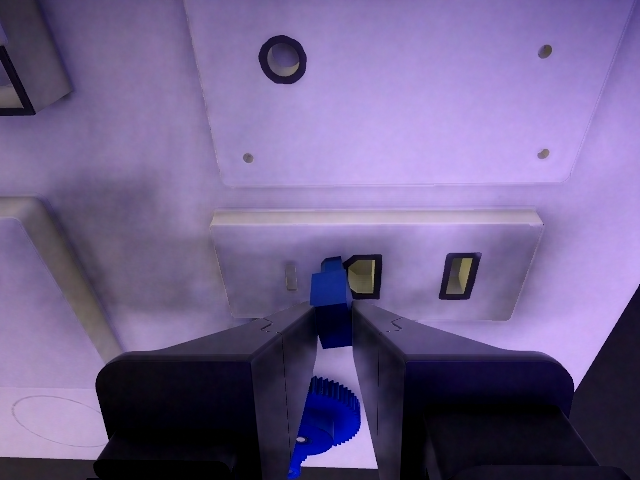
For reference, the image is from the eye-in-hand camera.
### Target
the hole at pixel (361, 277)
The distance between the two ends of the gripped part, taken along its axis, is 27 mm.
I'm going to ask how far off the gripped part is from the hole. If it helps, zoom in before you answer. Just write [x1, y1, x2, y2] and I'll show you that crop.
[260, 210, 410, 360]
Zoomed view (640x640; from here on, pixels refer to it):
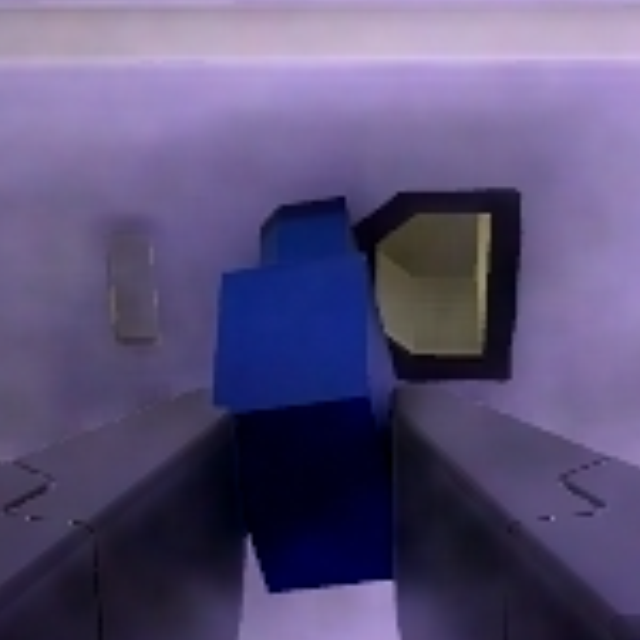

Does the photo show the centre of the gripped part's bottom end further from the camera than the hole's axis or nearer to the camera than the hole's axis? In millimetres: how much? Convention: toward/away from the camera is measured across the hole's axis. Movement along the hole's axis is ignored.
3.2 mm nearer

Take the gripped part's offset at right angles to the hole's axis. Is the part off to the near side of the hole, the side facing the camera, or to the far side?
near

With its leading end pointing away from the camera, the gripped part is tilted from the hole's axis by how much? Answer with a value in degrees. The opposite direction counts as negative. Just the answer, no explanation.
+2

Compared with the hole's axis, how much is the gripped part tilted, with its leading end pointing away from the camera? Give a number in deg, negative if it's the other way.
+2
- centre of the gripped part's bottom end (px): (318, 272)
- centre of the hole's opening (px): (431, 289)
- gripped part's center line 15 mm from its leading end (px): (317, 392)
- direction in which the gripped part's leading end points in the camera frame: [0.03, -0.59, 0.80]
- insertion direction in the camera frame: [0.05, -0.62, 0.79]
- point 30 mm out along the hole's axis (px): (444, 557)
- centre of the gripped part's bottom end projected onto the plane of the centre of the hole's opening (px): (318, 264)
